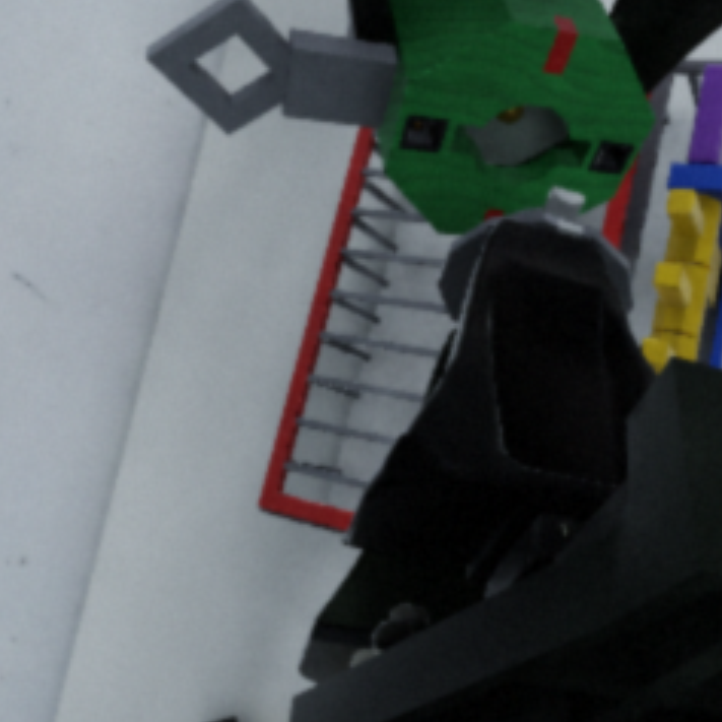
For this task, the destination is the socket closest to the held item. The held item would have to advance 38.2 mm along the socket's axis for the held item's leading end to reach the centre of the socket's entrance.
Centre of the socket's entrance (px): x=521, y=146
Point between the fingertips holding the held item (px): x=521, y=297
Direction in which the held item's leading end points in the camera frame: [0.10, -0.74, 0.66]
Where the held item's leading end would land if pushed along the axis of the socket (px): x=504, y=135
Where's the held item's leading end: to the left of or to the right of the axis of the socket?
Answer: Left
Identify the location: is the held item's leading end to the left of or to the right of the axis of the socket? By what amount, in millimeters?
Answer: Left, 3 mm
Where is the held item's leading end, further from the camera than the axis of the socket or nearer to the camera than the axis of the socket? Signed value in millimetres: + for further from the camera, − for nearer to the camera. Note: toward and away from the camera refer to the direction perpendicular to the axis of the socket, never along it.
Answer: -5
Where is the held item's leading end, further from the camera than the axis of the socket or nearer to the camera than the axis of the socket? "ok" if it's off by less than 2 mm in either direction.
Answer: Nearer
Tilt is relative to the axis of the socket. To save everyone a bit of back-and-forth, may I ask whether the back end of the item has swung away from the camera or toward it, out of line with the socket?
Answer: Toward
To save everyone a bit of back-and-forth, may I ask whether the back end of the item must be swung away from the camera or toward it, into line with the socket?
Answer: Away
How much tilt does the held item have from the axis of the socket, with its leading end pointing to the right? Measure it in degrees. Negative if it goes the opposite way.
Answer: 16
